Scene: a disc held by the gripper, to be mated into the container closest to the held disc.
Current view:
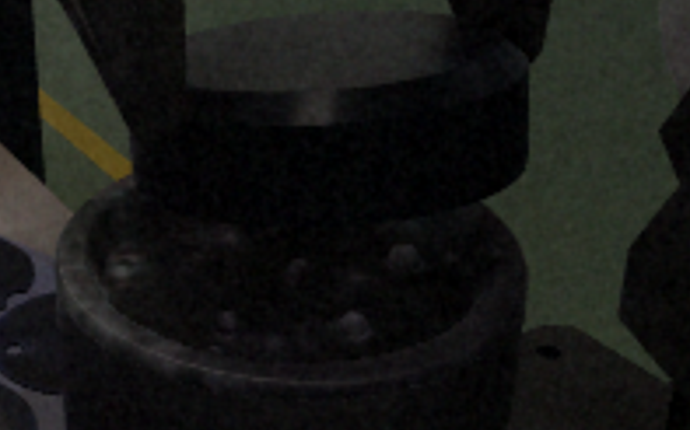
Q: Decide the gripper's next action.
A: Swing the disc's top 5° to the right and 9° toward the viewer, pivoting on its bottom. Shift the disc 6 mm to the left and 3 mm toward the viewer. Then guide it straight in.
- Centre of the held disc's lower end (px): (323, 160)
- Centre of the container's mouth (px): (283, 243)
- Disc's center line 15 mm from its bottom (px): (318, 65)
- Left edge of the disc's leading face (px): (134, 168)
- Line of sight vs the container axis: 59°
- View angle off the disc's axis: 72°
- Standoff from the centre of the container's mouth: 13 mm
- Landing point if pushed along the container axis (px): (319, 234)
